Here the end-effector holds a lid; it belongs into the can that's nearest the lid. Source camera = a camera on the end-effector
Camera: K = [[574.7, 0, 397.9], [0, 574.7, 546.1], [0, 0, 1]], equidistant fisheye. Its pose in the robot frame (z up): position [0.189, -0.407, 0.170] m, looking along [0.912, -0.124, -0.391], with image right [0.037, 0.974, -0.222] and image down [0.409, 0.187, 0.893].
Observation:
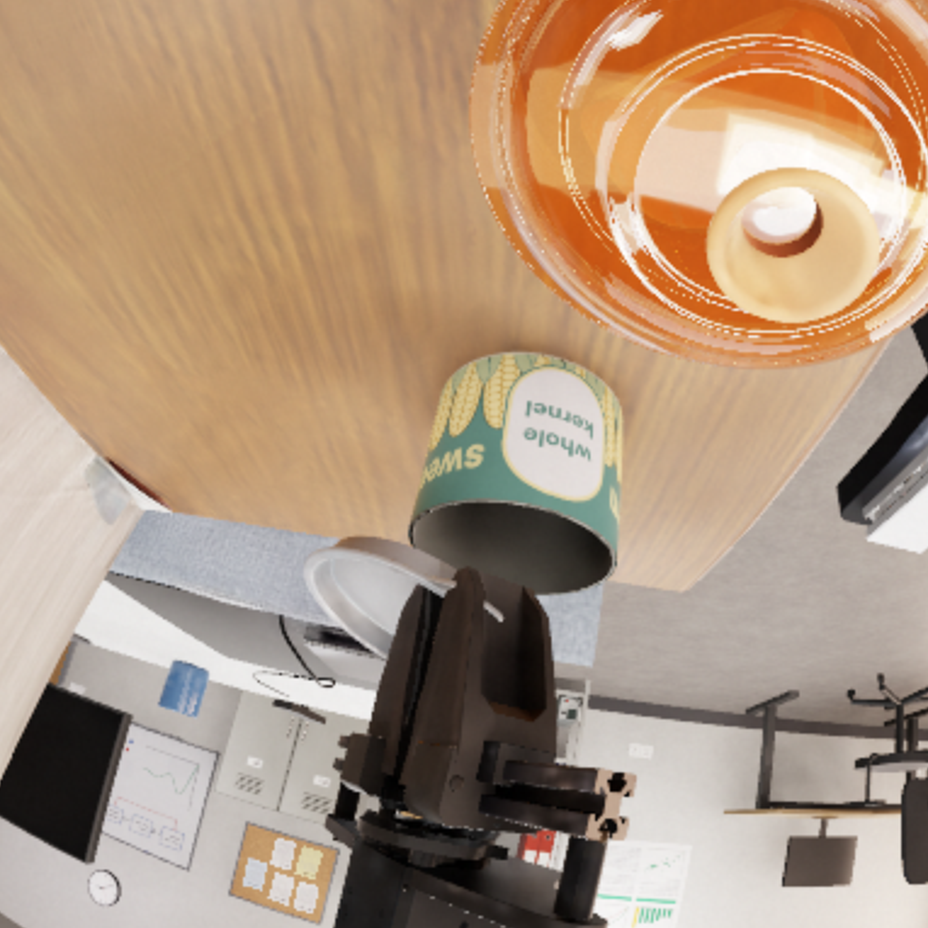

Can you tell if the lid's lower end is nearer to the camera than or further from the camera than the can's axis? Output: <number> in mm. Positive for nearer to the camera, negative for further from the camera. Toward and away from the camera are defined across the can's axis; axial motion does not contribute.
+7.8
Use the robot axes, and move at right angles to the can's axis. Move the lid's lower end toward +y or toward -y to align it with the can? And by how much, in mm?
23.2 mm +y
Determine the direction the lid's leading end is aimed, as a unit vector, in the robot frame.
[0.12, 0.26, -0.96]
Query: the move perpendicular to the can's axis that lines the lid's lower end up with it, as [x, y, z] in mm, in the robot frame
[7.6, 23.2, 0.0]
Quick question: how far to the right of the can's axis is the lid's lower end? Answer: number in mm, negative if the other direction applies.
-23.1
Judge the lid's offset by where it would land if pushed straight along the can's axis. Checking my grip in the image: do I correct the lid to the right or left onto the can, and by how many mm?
Right, 23.1 mm
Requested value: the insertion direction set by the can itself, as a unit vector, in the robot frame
[0.00, 0.00, -1.00]
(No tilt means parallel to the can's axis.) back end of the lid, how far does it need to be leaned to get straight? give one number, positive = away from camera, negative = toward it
+8°
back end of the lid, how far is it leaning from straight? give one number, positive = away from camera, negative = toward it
-8°
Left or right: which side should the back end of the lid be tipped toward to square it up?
Right
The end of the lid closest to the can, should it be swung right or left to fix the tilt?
It should be swung left.
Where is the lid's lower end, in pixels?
(420, 605)
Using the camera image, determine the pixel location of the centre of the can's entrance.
(511, 553)
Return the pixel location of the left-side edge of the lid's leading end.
(330, 562)
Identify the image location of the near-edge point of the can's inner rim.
(527, 505)
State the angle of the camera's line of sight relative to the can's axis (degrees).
65
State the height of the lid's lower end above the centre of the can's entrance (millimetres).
24.3
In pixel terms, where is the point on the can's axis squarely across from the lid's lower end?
(498, 629)
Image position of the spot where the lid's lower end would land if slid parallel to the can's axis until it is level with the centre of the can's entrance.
(437, 528)
